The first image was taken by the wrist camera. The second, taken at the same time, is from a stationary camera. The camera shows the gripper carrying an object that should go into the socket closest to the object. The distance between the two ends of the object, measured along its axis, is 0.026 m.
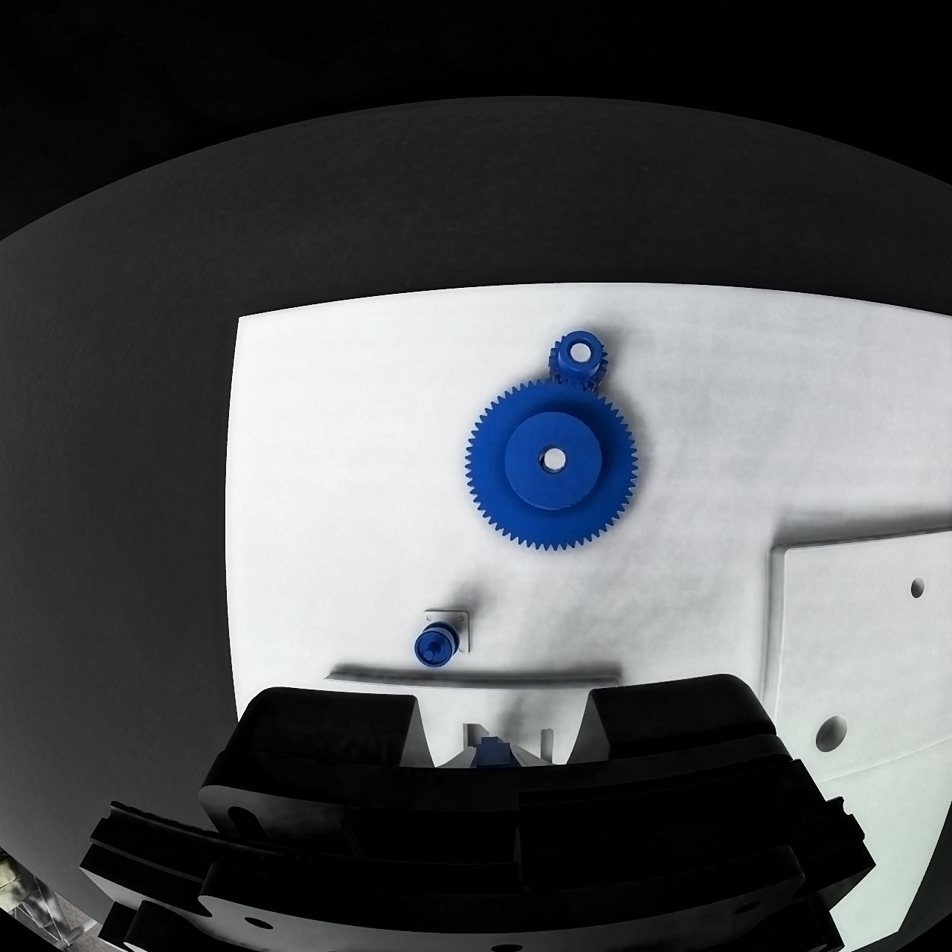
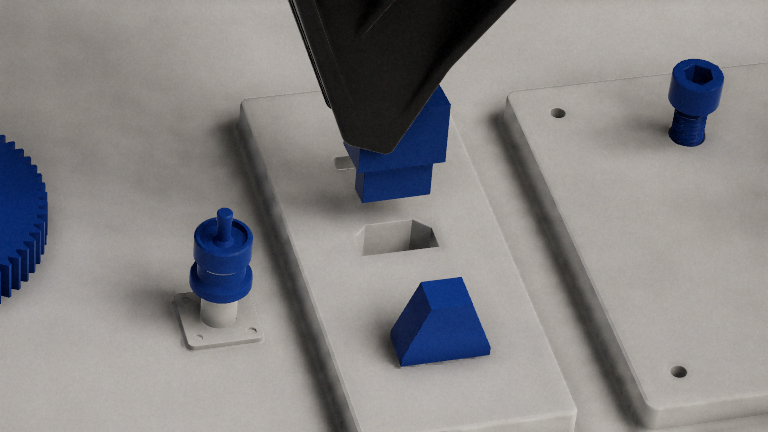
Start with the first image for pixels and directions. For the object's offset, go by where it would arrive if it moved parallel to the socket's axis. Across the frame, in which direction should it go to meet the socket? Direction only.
left

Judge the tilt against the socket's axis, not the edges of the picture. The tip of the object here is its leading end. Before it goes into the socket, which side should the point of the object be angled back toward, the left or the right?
It should be angled back toward the right.
